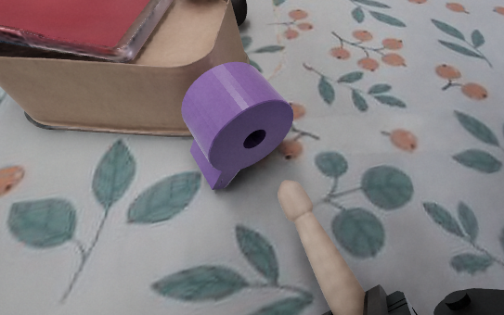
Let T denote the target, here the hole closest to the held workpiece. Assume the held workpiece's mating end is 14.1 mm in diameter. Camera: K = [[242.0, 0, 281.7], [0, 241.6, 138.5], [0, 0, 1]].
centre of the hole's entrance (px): (254, 139)
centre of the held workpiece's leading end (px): (284, 181)
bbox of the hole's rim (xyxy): [243, 129, 265, 148]
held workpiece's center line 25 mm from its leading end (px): (310, 229)
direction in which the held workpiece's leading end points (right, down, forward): [-0.46, -0.78, 0.41]
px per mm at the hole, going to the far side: 0.9
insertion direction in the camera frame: [-0.58, -0.69, 0.43]
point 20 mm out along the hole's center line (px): (274, 165)
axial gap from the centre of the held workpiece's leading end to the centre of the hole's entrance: 31.6 mm
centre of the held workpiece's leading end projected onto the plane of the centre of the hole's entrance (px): (250, 137)
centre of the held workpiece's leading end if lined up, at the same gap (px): (287, 182)
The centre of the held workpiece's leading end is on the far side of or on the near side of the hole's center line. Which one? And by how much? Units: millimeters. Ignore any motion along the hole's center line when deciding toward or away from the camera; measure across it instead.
4.7 mm to the near side
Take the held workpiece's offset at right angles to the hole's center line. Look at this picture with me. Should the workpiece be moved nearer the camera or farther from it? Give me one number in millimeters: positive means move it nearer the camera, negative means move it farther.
-4.7 mm
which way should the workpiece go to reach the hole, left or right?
right
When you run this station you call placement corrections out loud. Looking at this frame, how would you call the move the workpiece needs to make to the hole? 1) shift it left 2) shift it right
2
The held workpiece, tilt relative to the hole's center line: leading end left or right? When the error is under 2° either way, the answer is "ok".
right
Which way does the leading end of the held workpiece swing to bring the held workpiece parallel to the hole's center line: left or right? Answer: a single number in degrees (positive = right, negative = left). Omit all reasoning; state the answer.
-8
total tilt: 8°
